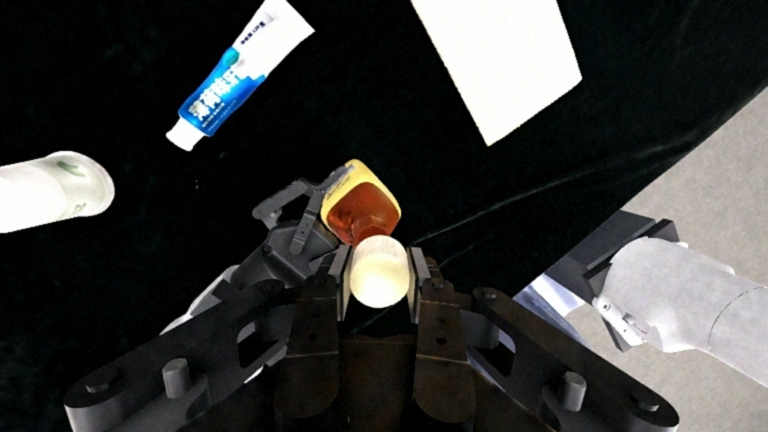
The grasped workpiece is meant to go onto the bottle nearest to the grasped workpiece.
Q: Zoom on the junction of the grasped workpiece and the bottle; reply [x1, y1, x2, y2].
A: [340, 210, 440, 310]
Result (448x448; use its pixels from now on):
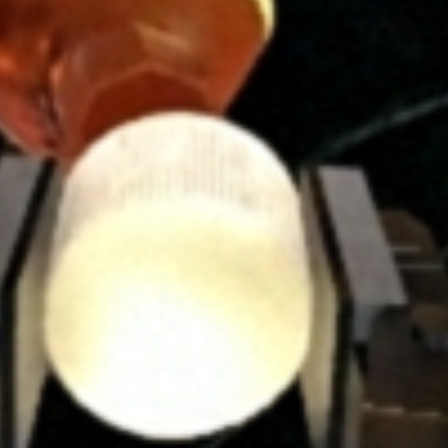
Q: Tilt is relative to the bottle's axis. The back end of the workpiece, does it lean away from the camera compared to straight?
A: No
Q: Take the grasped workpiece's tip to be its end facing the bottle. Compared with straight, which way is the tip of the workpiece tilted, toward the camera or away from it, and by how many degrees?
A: Away from the camera, 4°
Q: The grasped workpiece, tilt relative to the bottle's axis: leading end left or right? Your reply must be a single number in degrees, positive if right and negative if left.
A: 9
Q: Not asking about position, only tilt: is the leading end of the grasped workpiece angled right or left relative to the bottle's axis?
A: Right
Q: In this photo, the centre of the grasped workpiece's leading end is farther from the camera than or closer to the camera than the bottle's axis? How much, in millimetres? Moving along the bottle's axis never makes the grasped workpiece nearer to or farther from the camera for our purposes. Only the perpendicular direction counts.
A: 0 mm
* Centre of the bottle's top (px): [148, 138]
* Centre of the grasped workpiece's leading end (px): [182, 225]
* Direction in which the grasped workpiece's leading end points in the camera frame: [0.00, -0.28, 0.96]
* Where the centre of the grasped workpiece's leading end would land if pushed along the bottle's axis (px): [149, 136]
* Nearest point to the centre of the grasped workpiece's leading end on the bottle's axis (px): [181, 227]
